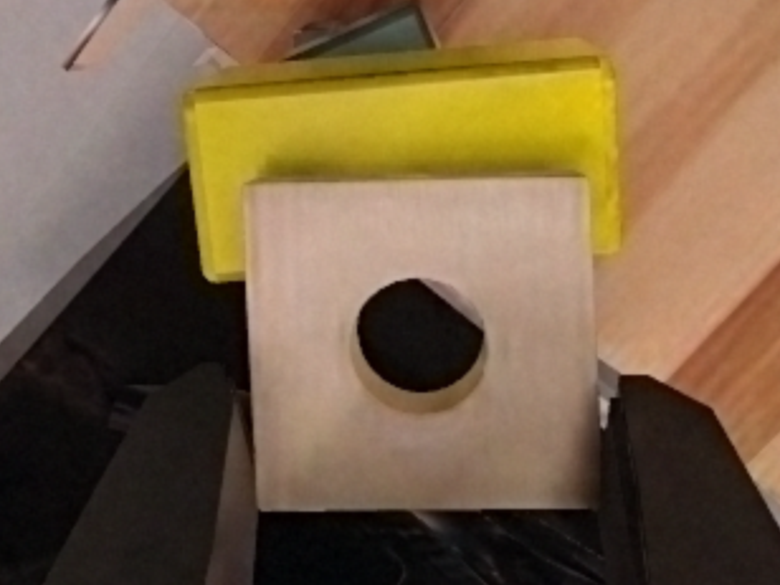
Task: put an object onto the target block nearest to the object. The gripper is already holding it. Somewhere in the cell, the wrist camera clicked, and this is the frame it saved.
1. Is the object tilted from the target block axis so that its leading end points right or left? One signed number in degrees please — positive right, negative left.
2
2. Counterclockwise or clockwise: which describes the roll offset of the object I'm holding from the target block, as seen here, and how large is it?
Clockwise, 2°.
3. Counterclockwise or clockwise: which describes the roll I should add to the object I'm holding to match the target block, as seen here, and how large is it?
Counterclockwise, 2°.
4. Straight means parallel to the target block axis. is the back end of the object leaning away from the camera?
no
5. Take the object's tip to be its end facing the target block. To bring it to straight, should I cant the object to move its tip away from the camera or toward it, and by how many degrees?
Tip toward the camera, 9°
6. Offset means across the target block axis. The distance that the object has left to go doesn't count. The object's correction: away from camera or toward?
Toward the camera.
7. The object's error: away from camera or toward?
Away from the camera.
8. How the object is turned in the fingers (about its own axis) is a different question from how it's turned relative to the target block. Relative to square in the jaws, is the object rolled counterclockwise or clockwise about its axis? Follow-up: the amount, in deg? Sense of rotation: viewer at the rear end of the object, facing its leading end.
Counterclockwise, 1°
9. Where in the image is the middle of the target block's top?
(401, 173)
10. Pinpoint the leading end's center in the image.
(422, 326)
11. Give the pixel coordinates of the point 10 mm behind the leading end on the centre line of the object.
(420, 343)
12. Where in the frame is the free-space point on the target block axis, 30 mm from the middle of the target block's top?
(394, 234)
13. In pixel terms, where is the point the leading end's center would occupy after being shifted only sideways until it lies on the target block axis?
(400, 183)
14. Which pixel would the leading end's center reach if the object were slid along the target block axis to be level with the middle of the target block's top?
(422, 310)
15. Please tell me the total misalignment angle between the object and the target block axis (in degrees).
9°
